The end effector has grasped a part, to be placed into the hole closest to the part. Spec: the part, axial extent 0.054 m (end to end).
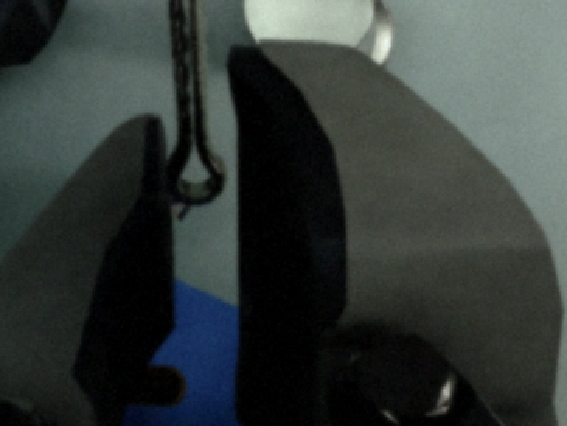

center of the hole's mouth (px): (141, 384)
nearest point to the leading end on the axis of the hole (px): (166, 209)
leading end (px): (196, 203)
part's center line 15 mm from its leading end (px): (191, 97)
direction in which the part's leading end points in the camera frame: [0.00, 0.85, 0.53]
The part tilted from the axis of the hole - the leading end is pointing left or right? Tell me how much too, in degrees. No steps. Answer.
right, 9.8°
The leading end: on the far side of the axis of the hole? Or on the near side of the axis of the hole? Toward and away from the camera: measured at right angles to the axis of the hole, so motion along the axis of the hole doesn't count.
far side
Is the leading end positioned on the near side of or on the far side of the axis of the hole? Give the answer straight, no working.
far side
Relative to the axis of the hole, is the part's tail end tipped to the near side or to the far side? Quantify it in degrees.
far side, 0.5°
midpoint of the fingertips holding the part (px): (193, 130)
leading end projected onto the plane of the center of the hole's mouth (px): (169, 376)
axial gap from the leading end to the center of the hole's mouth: 0.0299 m
